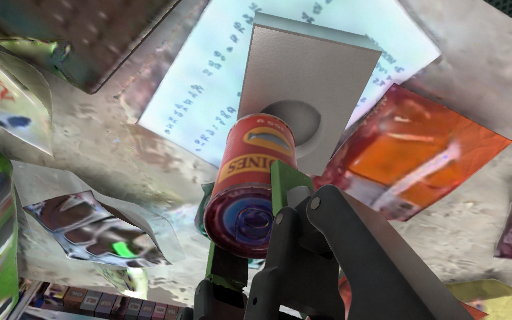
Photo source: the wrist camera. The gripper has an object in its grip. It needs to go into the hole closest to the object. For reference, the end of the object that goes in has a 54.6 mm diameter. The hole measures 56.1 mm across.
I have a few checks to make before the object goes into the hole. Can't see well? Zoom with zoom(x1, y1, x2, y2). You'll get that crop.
zoom(130, 40, 350, 260)
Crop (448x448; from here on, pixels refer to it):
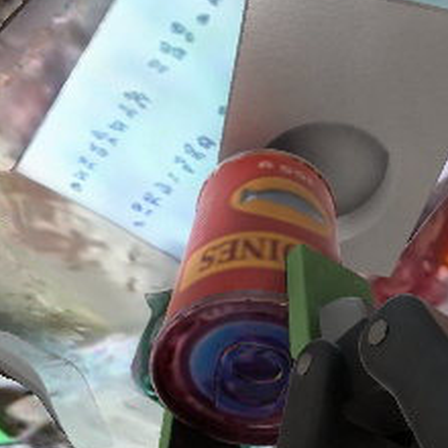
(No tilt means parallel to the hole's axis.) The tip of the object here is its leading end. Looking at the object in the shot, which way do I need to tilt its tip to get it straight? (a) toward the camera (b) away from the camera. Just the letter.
a
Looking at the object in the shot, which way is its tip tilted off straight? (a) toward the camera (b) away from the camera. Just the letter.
b
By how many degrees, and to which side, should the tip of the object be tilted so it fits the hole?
2° to the left
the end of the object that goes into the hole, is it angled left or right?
right
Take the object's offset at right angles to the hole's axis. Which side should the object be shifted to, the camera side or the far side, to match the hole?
The camera side, 8.2 mm.
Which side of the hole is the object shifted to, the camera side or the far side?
The far side, 8.2 mm.
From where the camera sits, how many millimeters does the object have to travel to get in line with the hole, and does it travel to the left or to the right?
21.6 mm, to the right
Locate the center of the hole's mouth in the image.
[321, 188]
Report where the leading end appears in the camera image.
[266, 214]
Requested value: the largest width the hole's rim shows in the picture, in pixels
148 px
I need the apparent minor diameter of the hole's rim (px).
122 px
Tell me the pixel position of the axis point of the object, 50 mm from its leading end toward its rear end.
[259, 293]
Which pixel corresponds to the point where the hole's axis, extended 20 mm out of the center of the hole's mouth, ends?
[325, 220]
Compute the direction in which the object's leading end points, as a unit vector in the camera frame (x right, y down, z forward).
[0.06, -0.54, 0.84]
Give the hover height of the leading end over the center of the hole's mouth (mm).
3.5 mm
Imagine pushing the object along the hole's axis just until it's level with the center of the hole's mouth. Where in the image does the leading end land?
[266, 208]
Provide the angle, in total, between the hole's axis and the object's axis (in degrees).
7 degrees
